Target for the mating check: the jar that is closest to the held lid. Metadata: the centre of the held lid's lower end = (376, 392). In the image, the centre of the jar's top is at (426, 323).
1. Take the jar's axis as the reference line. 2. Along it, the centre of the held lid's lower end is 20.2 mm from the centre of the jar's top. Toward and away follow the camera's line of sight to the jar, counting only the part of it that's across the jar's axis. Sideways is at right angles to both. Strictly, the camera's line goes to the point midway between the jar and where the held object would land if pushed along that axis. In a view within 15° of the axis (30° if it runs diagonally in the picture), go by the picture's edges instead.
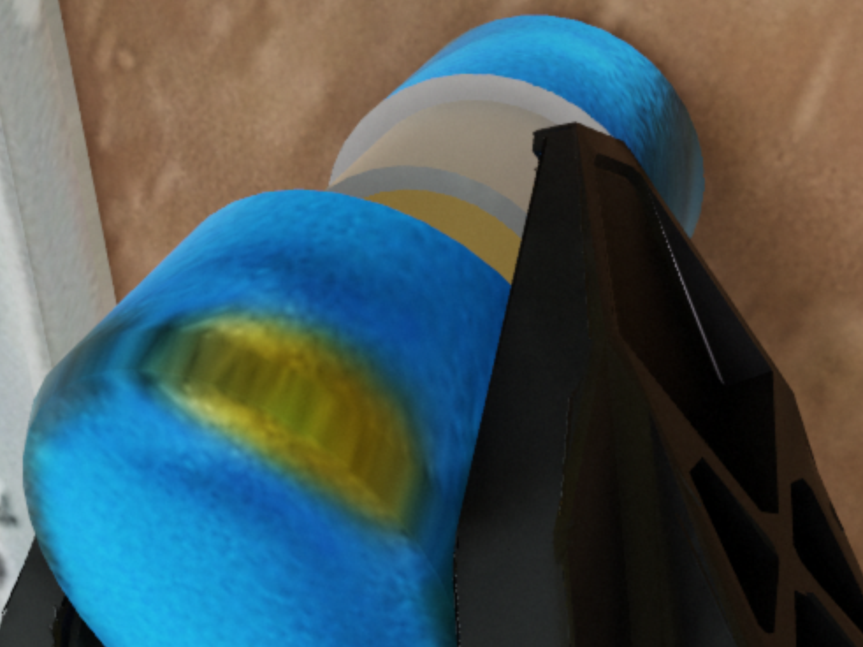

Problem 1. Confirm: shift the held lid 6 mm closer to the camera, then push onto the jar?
Not yet. That move goes the wrong way. Tilt the held lid's tail end 13.8 degrees closer to the camera, pivoting on its leading end. Move the held lid 6 mm farther from the camera. Then slide it straight on.
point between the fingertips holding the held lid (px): (382, 201)
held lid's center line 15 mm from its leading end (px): (263, 540)
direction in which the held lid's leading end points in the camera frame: [0.46, -0.46, 0.76]
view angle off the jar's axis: 32.2 degrees
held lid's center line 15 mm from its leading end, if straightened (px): (288, 508)
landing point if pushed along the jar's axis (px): (466, 274)
